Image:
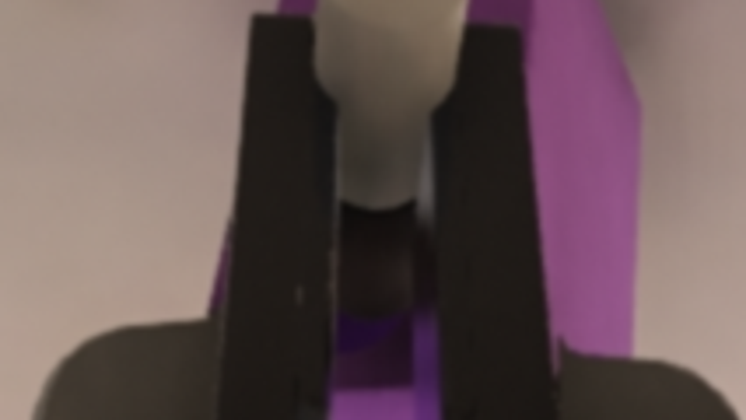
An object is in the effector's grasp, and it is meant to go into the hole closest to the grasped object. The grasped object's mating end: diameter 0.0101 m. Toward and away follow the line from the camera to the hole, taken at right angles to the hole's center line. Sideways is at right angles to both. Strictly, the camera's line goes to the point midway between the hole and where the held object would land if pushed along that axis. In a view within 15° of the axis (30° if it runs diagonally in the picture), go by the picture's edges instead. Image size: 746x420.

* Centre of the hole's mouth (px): (351, 299)
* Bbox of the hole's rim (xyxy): [293, 247, 410, 354]
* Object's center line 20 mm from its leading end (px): (374, 154)
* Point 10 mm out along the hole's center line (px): (308, 234)
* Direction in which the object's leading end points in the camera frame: [0.02, 0.60, 0.80]
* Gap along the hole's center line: 3 mm
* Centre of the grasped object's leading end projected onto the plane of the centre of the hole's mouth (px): (385, 291)
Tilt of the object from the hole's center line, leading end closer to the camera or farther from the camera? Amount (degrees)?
19° farther
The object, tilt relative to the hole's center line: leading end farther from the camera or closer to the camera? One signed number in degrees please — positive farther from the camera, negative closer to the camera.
19
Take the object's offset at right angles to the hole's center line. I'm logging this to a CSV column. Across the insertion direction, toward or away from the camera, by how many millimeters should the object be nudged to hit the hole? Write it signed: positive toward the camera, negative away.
-1
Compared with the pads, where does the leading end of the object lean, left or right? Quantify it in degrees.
2° right
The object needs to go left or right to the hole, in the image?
Left
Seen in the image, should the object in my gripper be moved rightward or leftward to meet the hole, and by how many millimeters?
Leftward, 3 mm
